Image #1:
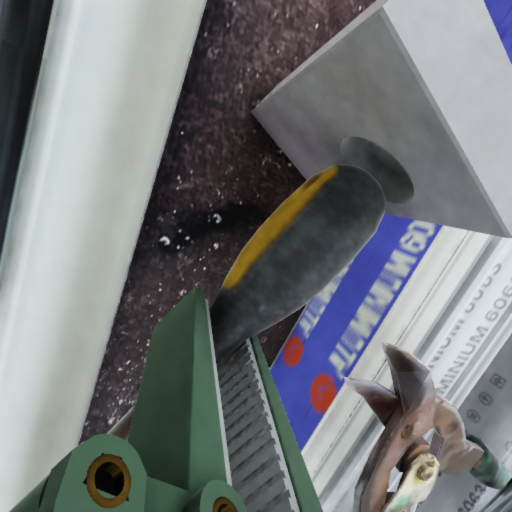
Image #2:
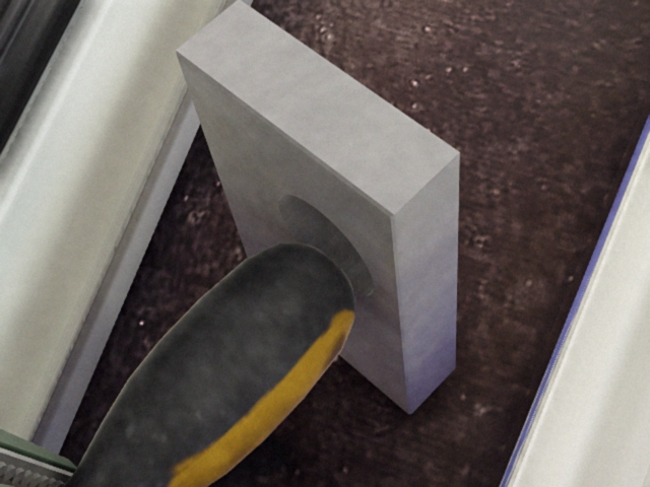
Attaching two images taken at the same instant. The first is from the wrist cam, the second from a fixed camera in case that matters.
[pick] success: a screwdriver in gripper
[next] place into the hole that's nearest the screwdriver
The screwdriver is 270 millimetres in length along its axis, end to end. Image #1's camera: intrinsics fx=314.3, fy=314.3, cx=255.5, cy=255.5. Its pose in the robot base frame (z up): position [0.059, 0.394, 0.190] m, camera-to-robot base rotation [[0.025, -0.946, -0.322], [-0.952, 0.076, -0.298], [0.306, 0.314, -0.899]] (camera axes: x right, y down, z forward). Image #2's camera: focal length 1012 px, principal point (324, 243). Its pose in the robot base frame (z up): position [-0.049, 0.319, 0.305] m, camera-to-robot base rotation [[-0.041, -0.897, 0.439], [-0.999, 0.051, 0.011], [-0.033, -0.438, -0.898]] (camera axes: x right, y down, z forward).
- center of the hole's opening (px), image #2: (325, 246)
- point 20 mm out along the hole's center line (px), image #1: (332, 213)
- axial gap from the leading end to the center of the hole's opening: 0.7 mm
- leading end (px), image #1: (368, 178)
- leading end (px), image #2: (332, 264)
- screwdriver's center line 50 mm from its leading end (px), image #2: (180, 424)
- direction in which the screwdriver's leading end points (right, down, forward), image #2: [0.66, -0.69, 0.28]
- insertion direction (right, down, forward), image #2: [0.70, -0.66, 0.29]
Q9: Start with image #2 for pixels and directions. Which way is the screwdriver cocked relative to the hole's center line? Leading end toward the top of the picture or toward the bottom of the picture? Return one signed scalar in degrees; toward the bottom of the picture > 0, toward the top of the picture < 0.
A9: -3
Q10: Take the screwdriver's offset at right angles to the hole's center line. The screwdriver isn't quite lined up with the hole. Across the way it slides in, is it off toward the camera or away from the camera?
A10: away
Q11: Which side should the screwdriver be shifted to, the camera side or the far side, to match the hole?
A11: The camera side, 3.5 mm.
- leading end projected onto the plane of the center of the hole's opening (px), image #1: (369, 176)
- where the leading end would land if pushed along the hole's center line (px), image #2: (334, 262)
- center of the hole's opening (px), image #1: (374, 171)
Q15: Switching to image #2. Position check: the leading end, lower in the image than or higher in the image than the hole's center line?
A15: lower
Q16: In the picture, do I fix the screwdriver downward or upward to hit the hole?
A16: Fix it upward in the picture.
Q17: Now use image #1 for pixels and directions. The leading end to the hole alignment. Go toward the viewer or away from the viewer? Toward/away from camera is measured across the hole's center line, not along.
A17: toward
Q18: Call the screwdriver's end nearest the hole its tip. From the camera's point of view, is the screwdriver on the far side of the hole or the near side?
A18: The far side
